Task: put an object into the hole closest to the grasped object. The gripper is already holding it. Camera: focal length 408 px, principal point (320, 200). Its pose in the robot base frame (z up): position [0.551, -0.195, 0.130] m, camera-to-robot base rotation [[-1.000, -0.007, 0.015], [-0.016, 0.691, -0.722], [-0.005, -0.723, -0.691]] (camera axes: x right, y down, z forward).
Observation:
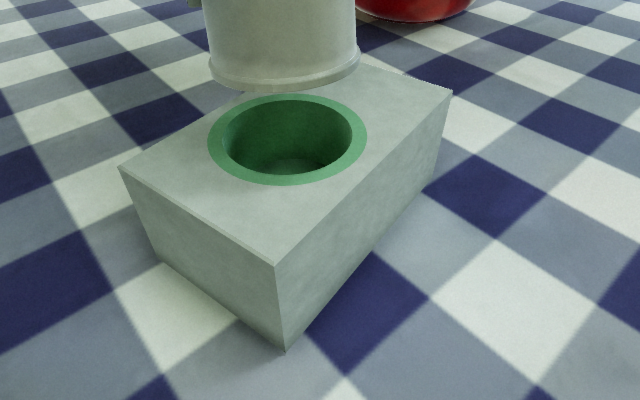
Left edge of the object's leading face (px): (210, 68)
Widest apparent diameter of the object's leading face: 151 px
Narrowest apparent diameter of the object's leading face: 54 px

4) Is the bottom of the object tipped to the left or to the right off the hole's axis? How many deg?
Right, 2.1 degrees

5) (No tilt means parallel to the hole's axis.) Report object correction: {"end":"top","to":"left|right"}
{"end":"top","to":"right"}

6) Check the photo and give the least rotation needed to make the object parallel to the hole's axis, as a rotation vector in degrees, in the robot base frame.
[-5, -3, 0]

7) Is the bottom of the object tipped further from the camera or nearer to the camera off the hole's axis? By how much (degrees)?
Nearer, 5.4 degrees

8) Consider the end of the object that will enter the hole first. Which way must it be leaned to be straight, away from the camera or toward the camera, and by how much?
Away from the camera, 5.4°

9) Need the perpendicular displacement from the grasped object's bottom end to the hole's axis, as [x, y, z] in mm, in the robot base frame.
[1.2, -3.1, 0.0]
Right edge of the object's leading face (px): (359, 56)
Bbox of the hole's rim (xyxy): [222, 100, 352, 174]
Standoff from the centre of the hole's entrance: 2.77 cm
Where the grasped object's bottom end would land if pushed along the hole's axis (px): (290, 138)
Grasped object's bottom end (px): (285, 62)
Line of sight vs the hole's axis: 55.7 degrees
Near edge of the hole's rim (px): (290, 174)
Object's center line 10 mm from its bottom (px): (281, 27)
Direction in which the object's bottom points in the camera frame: [0.05, 0.78, 0.62]

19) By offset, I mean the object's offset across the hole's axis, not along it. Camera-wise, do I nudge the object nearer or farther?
farther

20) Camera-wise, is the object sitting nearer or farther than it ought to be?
nearer
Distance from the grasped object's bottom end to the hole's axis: 0.33 cm
